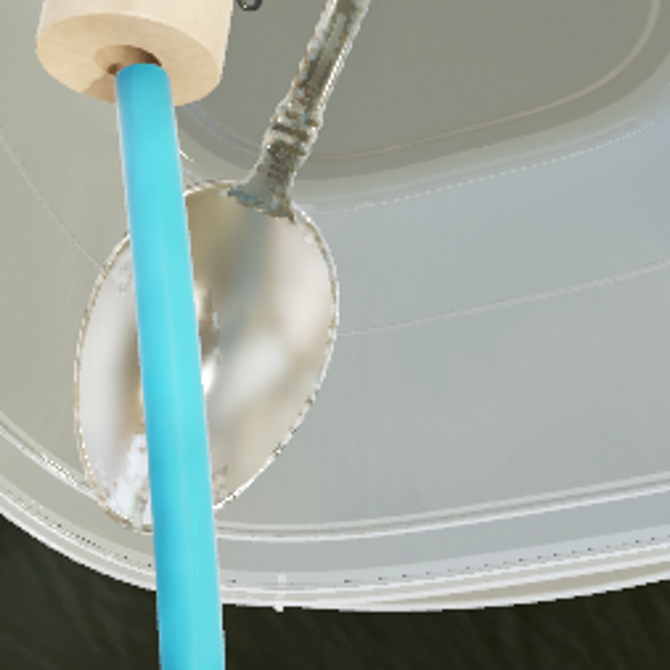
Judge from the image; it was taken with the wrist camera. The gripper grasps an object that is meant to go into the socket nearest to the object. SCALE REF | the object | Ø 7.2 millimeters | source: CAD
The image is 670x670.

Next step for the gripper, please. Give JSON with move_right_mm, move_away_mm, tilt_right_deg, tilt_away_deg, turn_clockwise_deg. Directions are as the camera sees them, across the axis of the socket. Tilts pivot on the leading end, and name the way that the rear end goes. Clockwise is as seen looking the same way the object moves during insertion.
{"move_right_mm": -2.0, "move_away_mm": -1.4, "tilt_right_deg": -12, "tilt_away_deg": 6, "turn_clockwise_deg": 0}
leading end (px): (141,75)
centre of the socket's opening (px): (127,62)
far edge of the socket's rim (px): (124,78)
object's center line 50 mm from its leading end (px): (174,402)
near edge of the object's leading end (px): (143,59)
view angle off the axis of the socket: 57 degrees
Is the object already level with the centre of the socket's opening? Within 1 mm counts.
yes
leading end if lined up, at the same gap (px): (126,67)
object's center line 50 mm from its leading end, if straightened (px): (80,410)
